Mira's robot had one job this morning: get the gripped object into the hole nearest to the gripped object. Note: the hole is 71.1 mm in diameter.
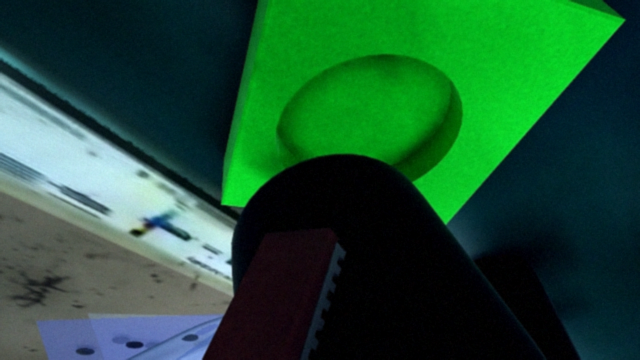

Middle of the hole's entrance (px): (369, 137)
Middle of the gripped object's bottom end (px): (328, 232)
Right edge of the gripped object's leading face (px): (415, 205)
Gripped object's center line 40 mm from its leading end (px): (362, 322)
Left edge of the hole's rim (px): (278, 156)
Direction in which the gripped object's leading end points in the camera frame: [-0.23, -0.53, 0.81]
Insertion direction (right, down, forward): [-0.11, -0.74, 0.66]
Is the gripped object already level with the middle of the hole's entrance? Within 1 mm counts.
No
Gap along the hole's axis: 30 mm
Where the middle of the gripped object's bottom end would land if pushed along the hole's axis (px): (319, 172)
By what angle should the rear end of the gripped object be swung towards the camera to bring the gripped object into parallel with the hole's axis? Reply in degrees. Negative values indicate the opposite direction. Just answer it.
-13
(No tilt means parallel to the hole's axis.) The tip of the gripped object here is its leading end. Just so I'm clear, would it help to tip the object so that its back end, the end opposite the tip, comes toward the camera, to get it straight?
No
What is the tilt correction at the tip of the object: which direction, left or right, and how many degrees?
Right, 10°
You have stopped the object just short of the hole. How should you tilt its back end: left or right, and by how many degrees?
Left, 10°
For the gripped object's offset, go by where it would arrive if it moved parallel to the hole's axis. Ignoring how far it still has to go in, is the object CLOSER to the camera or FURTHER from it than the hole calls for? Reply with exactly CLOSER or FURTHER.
FURTHER
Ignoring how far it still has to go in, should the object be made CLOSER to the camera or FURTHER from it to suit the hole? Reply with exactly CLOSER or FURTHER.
CLOSER
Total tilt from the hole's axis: 16 degrees
